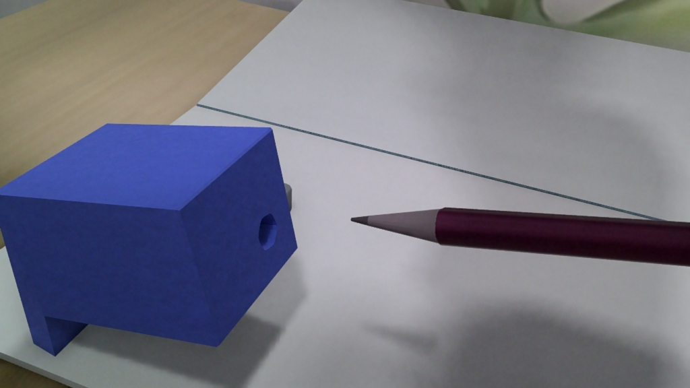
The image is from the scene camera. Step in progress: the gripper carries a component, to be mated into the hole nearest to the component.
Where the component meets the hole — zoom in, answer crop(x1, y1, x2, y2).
crop(200, 78, 510, 388)
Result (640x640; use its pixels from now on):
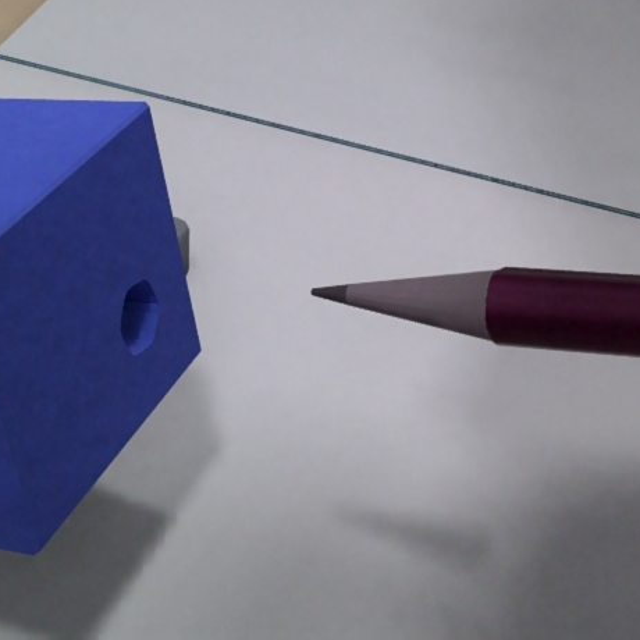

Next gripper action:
Shift the component 4.7 mm toward the bottom of the picture and 8.2 mm to the far side. Then guide it straight in.
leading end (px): [312, 291]
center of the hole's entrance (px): [139, 317]
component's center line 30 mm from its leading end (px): [581, 311]
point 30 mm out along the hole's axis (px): [366, 338]
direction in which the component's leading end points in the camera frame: [-0.91, -0.05, 0.41]
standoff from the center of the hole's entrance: 26.2 mm
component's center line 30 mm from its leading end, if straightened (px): [581, 314]
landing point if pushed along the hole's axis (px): [108, 275]
